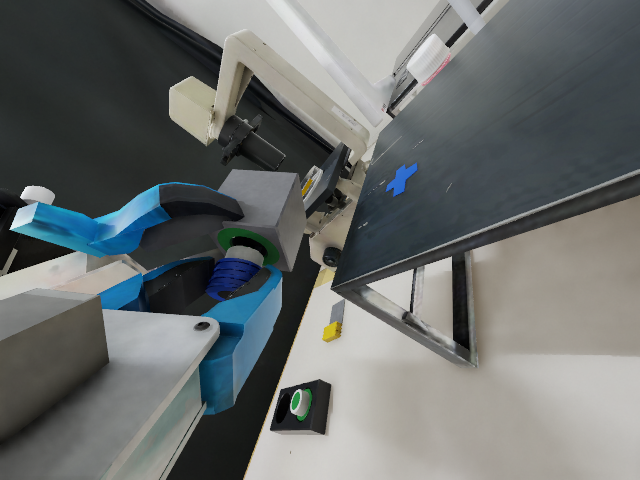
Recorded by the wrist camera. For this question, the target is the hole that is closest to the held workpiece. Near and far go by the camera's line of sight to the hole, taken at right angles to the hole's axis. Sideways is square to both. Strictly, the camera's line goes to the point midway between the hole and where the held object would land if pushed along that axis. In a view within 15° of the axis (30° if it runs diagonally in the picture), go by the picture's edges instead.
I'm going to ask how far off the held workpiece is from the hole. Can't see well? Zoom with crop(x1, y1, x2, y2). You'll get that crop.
crop(210, 200, 310, 300)
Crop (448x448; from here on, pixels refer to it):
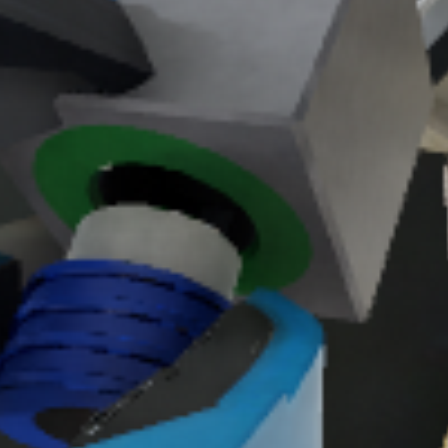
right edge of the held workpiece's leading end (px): (239,268)
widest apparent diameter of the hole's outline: 175 px
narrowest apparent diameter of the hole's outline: 82 px

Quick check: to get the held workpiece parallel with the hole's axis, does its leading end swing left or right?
right

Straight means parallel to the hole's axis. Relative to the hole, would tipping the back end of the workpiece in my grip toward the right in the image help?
No
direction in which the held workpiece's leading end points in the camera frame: [0.08, -0.82, 0.57]
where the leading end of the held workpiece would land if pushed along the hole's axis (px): (174,217)
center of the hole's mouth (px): (173,217)
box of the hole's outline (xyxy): [90, 165, 256, 263]

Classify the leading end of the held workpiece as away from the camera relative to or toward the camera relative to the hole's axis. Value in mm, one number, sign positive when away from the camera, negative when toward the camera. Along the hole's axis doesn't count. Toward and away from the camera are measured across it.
0

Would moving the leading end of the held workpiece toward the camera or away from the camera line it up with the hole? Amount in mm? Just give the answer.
0 mm
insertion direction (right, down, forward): [0.18, -0.79, 0.59]
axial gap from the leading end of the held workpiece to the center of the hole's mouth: 7 mm
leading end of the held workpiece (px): (161,245)
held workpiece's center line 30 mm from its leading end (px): (118,385)
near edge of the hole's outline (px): (192,177)
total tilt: 6°
